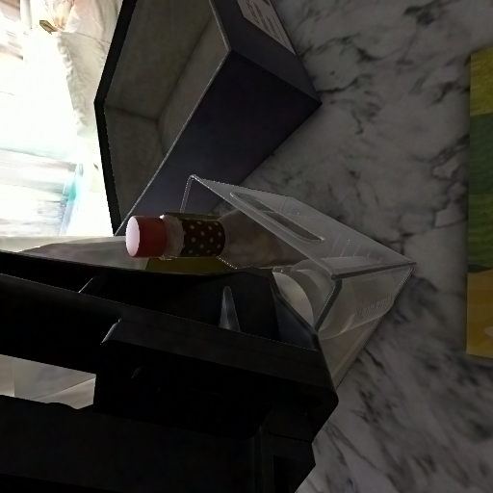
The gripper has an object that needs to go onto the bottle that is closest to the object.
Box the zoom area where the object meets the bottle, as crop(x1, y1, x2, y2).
crop(180, 220, 340, 380)
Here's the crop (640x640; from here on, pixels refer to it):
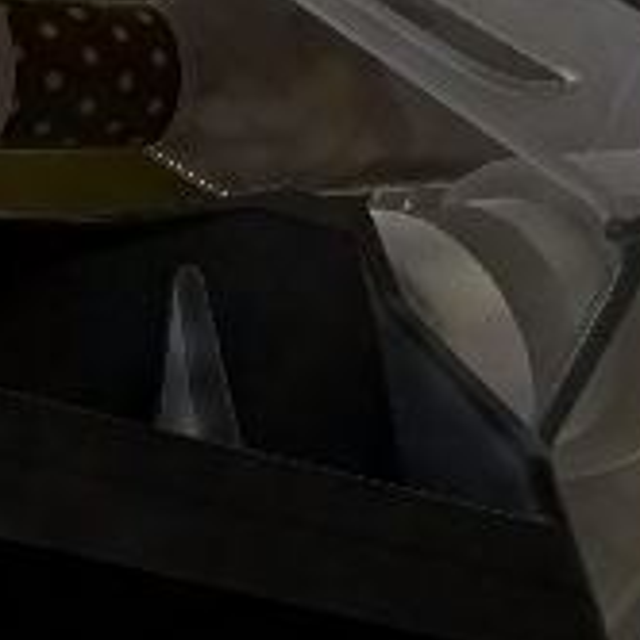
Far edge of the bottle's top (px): [368, 355]
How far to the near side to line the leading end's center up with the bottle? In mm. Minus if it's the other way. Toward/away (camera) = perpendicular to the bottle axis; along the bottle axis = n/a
-0.4
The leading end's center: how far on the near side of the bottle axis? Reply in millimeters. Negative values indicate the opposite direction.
+0.4
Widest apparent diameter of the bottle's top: 266 px
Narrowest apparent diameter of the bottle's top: 204 px
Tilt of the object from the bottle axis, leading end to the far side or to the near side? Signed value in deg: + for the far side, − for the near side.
0
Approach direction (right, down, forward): [0.74, 0.00, 0.68]
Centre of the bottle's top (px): [460, 331]
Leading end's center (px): [395, 368]
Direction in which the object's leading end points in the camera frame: [0.71, -0.06, 0.70]
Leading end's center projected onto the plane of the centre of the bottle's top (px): [468, 350]
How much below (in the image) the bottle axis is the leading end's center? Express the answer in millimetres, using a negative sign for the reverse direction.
+2.9
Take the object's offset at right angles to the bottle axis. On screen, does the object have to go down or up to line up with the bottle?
Up
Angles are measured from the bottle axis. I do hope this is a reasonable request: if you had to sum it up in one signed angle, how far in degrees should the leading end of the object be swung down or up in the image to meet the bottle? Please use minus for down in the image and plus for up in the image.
-4°
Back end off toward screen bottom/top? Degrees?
Toward screen bottom, 4°
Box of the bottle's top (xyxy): [365, 204, 576, 462]
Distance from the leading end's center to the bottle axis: 3.0 mm
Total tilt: 4°
